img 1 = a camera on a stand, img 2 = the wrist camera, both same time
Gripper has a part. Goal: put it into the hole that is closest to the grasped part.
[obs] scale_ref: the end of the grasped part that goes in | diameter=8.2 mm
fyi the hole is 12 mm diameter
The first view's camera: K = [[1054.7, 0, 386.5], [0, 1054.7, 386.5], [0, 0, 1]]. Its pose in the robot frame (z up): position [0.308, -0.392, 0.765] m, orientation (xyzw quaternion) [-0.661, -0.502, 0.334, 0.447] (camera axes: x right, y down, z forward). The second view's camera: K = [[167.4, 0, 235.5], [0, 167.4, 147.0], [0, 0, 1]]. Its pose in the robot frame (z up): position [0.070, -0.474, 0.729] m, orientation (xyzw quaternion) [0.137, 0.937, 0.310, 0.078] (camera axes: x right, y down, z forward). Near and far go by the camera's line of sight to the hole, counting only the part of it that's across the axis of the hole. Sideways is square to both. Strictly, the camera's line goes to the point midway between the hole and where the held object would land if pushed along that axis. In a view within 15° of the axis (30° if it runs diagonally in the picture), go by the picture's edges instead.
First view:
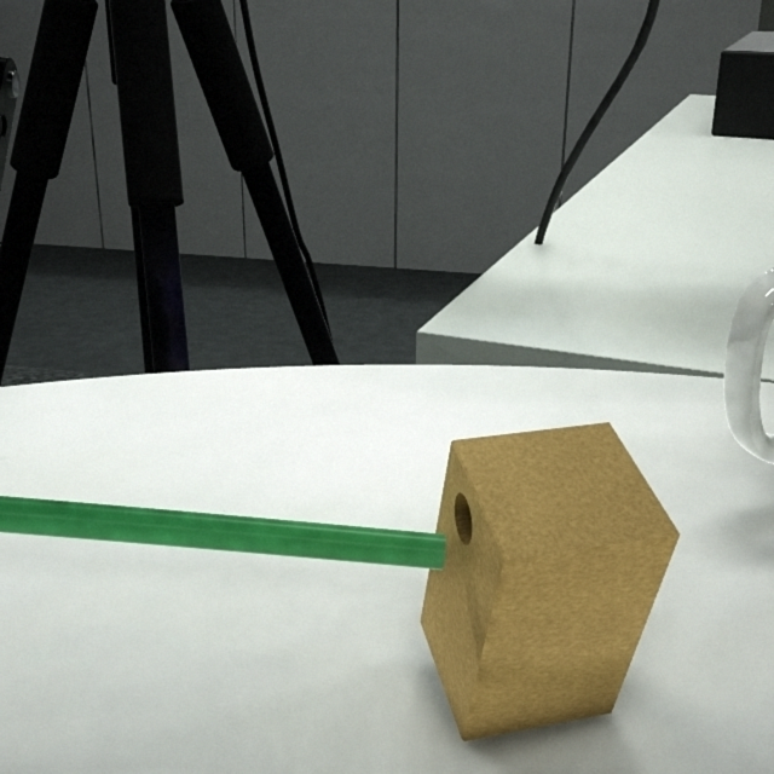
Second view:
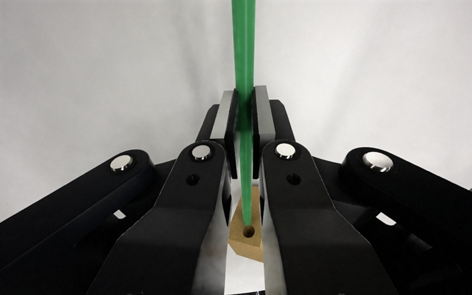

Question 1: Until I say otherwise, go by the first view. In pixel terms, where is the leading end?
(443,551)
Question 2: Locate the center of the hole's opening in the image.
(463,519)
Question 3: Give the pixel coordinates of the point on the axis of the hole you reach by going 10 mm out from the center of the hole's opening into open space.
(420,524)
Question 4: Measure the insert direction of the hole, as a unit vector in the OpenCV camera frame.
[0.96, -0.10, 0.25]
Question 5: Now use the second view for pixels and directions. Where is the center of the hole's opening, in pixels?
(248,231)
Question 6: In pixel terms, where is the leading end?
(247,221)
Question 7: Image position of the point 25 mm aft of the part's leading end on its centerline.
(246,209)
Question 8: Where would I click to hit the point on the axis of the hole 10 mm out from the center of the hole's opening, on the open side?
(245,226)
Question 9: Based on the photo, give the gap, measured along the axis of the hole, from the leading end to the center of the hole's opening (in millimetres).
4.6 mm
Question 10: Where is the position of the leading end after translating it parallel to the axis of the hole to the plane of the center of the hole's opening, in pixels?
(248,223)
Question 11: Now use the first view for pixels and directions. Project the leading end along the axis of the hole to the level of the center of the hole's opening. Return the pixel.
(462,549)
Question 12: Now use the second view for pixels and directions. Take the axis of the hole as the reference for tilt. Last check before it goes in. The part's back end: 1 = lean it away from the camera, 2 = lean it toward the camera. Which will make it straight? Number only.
1
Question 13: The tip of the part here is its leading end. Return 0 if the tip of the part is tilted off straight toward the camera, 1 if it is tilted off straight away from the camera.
1
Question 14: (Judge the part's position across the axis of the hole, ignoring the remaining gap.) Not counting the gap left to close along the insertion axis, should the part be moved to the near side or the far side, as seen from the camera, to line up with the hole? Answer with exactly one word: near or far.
near
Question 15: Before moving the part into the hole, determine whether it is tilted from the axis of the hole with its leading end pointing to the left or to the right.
left
